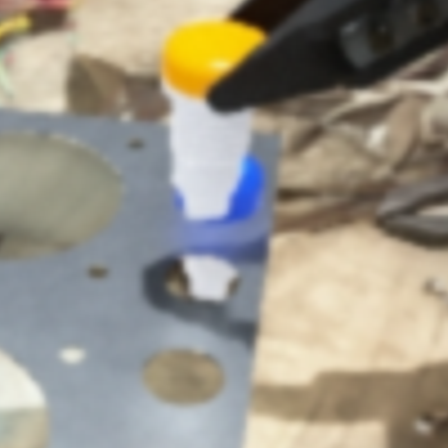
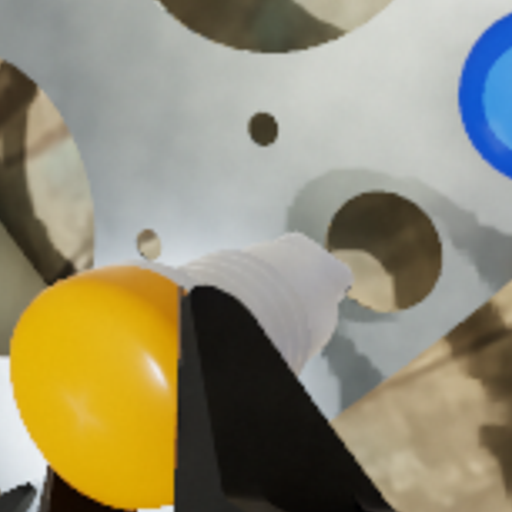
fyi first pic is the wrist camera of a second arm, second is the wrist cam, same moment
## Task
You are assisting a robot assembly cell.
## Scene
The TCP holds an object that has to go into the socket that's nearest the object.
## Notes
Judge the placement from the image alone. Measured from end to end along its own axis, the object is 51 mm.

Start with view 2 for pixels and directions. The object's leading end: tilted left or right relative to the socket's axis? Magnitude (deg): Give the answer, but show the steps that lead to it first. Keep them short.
Leading end at (308, 284)
50 mm back along its center line: (86, 408)
If it were straight, that would be at (83, 402)
The difference has a component of 3.1 px right
At about 7.83 px/mm, that's 3.1 / 7.83 = 0.4 mm
Its tail end leans asin(0.4 / 50) = 0° that way
Answer: 0 degrees
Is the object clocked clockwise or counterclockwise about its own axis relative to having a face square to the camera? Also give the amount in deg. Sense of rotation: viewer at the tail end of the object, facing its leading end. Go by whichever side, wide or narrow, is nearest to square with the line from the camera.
counterclockwise, 24 degrees
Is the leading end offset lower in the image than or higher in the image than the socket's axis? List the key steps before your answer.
Leading end at (308, 284), socket at (382, 252)
Gap along the axis ≈ 25.3 mm
Pushed straight in, it lands at (377, 245)
Its miss has a component of 7.0 px up in the image
Scale that way ≈ 5.62 px/mm
Offset = 7.0 / 5.62 = 1.2 mm
Answer: higher
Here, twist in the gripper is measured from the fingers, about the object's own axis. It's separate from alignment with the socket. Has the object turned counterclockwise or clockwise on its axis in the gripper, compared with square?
counterclockwise
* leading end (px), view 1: (202, 205)
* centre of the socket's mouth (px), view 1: (202, 278)
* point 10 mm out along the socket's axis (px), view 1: (204, 251)
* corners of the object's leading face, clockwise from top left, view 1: (179, 191), (219, 190), (227, 220), (185, 221)
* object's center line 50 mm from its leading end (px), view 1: (219, 38)
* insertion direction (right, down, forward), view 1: [0.03, 0.75, 0.66]
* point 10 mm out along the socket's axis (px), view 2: (357, 267)
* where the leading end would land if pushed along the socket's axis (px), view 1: (197, 277)
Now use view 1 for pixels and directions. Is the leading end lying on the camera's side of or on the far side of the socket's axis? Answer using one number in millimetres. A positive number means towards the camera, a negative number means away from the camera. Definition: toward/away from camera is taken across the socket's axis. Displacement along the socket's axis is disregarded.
-0.4
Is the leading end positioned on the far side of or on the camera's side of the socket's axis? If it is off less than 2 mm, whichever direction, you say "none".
none
